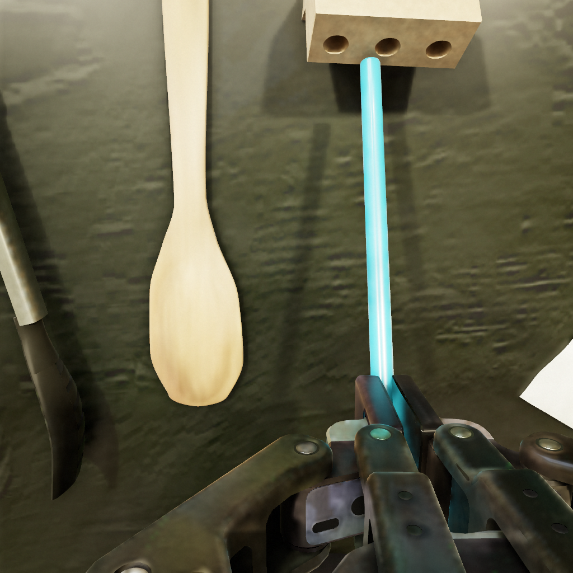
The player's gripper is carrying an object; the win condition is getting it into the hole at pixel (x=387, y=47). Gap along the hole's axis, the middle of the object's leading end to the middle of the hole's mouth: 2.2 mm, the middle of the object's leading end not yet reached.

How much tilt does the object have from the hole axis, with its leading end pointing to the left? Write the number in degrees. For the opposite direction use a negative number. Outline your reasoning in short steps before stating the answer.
Leading end at [370, 61]
50 mm back along its center line: [375, 193]
If it were straight, that would be at [379, 187]
The difference has a component of 5.1 px to the left
At about 3.02 px/mm, that's 5.1 / 3.02 = 1.7 mm
Its rear end leans asin(1.7 / 50) = 2° that way, so its leading end points to the right
Answer: -2

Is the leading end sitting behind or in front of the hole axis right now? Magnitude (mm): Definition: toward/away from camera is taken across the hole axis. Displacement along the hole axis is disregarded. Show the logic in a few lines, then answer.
Leading end at [370, 61], hole at [387, 47]
Gap along the axis ≈ 2.2 mm
Pushed straight in, it lands at [369, 56]
Its miss has a component of 6.0 px away from the viewer
Scale that way ≈ 1.96 px/mm
Offset = 6.0 / 1.96 = 3.1 mm
Answer: behind, 3.1 mm

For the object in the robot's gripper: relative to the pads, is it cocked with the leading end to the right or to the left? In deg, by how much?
0 degrees

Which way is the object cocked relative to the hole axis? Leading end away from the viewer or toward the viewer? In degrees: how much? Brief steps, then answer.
Leading end at [370, 61]
50 mm back along its center line: [375, 193]
If it were straight, that would be at [379, 187]
The difference has a component of 6.8 px away from the viewer
At about 1.34 px/mm, that's 6.8 / 1.34 = 5.1 mm
Its rear end leans asin(5.1 / 50) = 6° that way, so its leading end points toward the viewer
Answer: toward, 6 degrees
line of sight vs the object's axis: 57 degrees
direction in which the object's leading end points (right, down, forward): [-0.01, -0.98, 0.18]
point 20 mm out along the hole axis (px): [391, 95]
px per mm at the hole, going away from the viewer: 2.0
